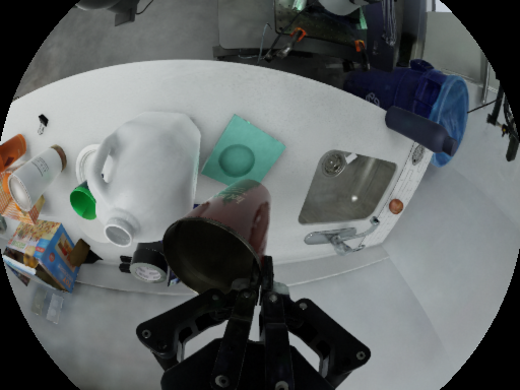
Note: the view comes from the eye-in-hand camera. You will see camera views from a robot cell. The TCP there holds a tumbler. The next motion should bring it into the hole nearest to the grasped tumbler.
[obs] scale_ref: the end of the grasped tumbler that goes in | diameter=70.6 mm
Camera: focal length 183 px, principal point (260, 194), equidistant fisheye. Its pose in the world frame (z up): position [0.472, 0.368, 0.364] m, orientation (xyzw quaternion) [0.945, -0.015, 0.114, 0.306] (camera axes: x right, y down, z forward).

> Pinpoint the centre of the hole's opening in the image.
(236, 161)
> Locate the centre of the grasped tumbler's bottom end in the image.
(248, 201)
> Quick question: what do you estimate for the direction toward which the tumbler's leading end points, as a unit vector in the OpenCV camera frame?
[0.18, -0.34, 0.92]
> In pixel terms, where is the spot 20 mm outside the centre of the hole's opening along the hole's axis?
(237, 165)
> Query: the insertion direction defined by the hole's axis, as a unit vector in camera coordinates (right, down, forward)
[-0.22, -0.58, 0.79]
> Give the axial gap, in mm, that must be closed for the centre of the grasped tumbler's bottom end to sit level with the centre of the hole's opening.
Unclear from this far: about 121 to 160 mm. A closer look would settle it.
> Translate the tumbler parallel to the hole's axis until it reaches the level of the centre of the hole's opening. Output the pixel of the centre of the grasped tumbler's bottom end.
(236, 160)
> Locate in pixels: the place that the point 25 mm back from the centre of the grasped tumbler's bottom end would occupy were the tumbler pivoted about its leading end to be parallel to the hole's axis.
(251, 213)
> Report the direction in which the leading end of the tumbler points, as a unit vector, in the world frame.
[0.40, -0.25, -0.88]
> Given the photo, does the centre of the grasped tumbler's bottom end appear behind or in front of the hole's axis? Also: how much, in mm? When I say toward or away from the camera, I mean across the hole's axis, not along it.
Hard to tell from this view: somewhere between 8.0 mm in front and 3.0 mm behind. I'd look again from closer, or from another side.
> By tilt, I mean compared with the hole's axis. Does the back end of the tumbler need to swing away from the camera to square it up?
Yes
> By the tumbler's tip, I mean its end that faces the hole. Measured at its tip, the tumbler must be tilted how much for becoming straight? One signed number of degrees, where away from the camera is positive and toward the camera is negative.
-21°
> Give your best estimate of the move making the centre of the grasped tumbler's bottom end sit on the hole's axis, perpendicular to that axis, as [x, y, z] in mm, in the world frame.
[-0.3, -1.2, 0.0]
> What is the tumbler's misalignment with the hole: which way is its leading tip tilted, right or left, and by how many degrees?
Right, 19 degrees
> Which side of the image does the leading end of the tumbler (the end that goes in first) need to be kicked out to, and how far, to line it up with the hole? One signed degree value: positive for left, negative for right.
19°
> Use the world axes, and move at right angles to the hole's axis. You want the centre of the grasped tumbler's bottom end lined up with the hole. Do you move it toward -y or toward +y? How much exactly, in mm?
Hard to tell from this view: probably between 4.0 mm -y and 6.0 mm +y. I'd look again from closer, or from another side.
